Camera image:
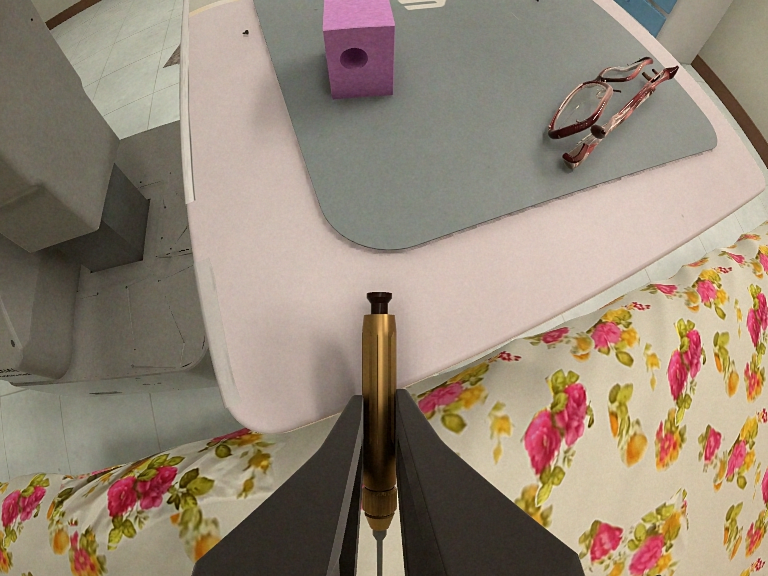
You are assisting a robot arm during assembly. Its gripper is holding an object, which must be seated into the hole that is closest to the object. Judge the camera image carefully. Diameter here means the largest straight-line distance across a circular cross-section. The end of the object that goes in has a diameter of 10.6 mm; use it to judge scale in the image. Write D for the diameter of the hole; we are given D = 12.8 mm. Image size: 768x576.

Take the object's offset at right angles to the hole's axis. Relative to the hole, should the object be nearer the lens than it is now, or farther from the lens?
Nearer
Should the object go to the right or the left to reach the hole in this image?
The left
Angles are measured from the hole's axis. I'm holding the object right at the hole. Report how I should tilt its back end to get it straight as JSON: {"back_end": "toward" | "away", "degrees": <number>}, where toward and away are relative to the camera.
{"back_end": "toward", "degrees": 12}
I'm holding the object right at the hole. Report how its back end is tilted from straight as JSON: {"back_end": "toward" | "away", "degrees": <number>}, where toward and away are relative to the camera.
{"back_end": "away", "degrees": 12}
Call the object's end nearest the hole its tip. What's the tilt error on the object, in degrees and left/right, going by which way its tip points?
5° right
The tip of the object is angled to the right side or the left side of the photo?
It is angled to the right side.
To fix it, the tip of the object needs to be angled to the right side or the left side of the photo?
It needs to be angled to the left side.
